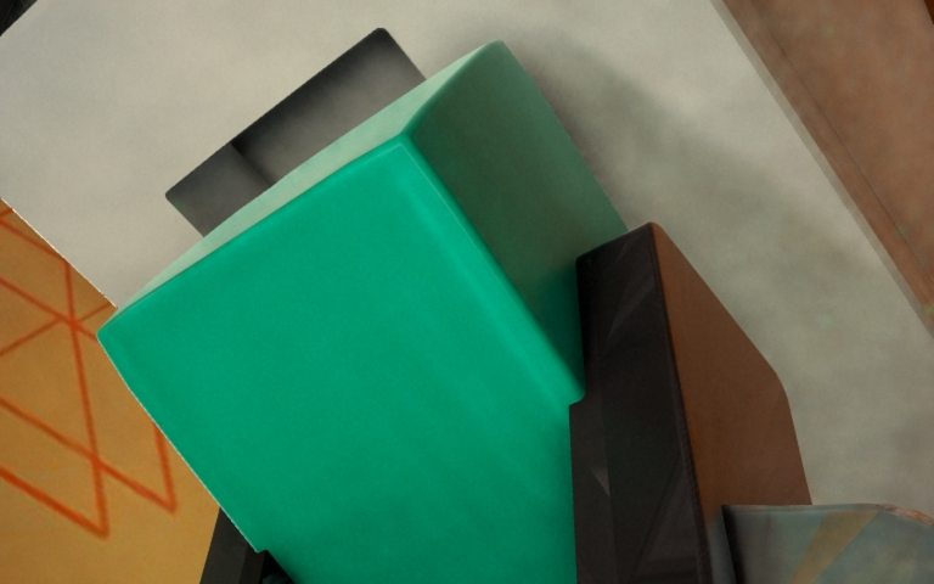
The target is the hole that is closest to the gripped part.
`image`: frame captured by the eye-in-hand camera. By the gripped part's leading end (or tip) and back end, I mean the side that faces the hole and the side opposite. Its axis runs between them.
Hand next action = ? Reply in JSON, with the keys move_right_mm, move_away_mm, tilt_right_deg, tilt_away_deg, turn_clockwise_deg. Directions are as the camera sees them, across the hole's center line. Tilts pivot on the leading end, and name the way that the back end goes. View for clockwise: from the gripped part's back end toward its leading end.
{"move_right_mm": -10.6, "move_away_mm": 7.9, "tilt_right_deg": 8, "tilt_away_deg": 7, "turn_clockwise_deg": -2}
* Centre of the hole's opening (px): (455, 330)
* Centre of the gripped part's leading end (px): (552, 387)
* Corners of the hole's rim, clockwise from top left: (158, 195), (381, 23), (731, 454), (510, 553)
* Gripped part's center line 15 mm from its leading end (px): (520, 478)
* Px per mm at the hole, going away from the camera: 7.3
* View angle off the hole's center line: 36°
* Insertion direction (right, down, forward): [0.13, -0.54, 0.83]
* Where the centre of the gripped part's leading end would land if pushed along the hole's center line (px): (561, 287)
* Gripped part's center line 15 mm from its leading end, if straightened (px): (541, 501)
